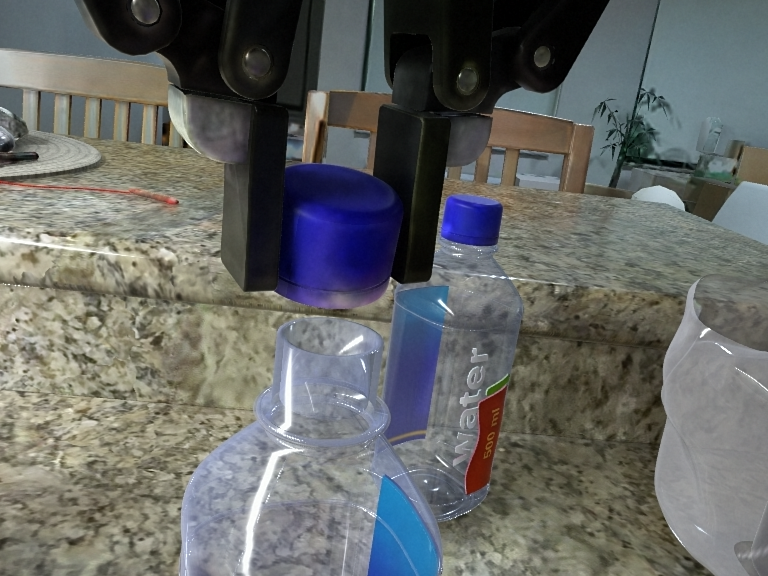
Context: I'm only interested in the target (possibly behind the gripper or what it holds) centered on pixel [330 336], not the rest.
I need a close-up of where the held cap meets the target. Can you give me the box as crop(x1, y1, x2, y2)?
crop(180, 160, 460, 440)
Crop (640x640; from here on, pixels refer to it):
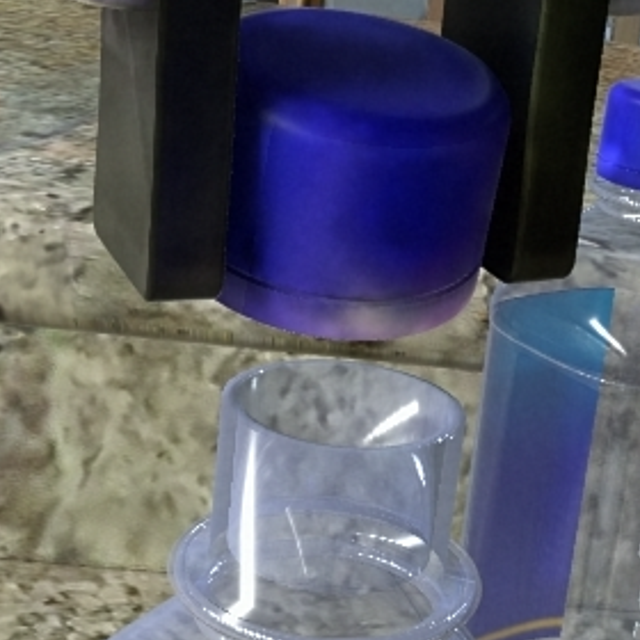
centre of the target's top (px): (344, 402)
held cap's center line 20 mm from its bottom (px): (357, 74)
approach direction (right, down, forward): [-0.12, 0.95, 0.30]
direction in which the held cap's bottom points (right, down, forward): [-0.20, 0.84, 0.50]
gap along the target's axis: 15.1 mm
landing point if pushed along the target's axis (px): (312, 394)
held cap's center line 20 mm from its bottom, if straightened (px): (345, 59)
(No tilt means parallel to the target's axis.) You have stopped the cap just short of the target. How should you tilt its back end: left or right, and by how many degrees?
Left, 4°
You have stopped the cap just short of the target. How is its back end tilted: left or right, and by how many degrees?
Right, 4°
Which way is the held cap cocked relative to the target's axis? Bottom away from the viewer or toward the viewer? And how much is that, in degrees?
away, 13°
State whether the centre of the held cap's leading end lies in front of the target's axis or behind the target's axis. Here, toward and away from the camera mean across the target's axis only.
behind
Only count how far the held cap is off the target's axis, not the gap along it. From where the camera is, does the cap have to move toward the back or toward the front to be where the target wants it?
front
